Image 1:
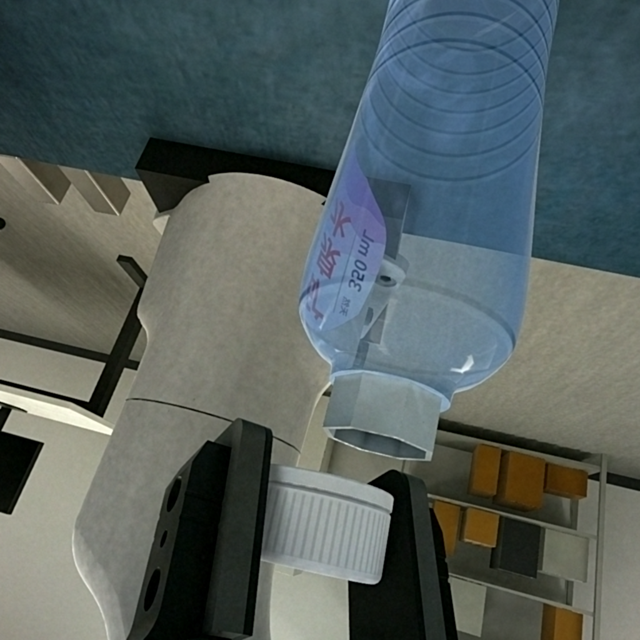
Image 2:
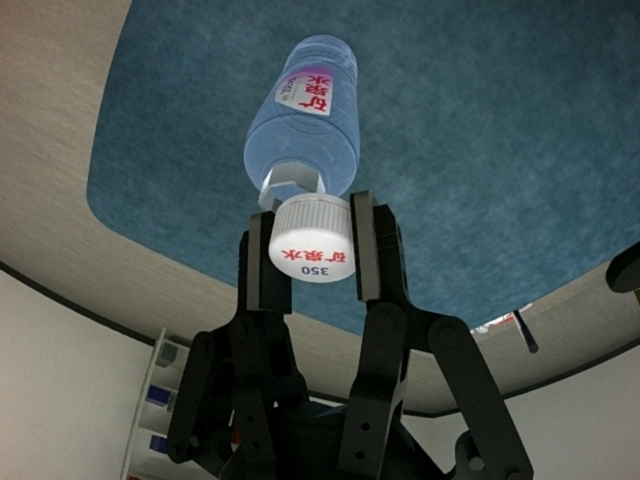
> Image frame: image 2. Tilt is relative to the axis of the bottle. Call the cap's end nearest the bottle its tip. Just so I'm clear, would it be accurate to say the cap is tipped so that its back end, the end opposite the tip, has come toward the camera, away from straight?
No
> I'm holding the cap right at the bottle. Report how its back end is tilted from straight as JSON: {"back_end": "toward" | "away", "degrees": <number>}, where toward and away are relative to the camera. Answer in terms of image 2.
{"back_end": "away", "degrees": 3}
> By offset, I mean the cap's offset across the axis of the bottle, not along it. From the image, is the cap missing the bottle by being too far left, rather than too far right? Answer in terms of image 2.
No
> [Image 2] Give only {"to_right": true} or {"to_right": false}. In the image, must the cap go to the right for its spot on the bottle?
{"to_right": false}
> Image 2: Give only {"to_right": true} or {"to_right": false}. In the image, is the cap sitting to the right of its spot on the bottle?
{"to_right": true}
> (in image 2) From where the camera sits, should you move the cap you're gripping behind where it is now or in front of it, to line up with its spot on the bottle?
Behind
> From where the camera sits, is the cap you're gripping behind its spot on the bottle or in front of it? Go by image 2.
In front
